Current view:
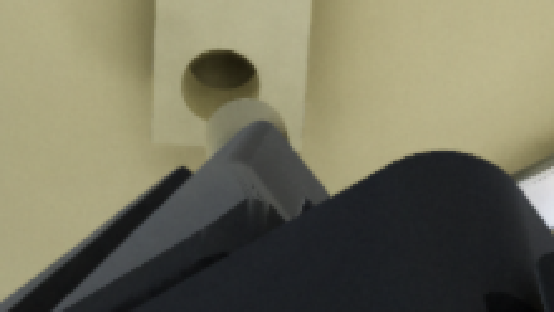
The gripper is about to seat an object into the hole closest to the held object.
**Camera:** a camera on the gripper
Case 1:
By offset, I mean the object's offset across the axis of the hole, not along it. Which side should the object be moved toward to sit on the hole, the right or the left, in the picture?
left

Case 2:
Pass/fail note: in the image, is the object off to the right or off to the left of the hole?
Off to the right

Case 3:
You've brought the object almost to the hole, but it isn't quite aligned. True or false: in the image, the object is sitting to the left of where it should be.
False
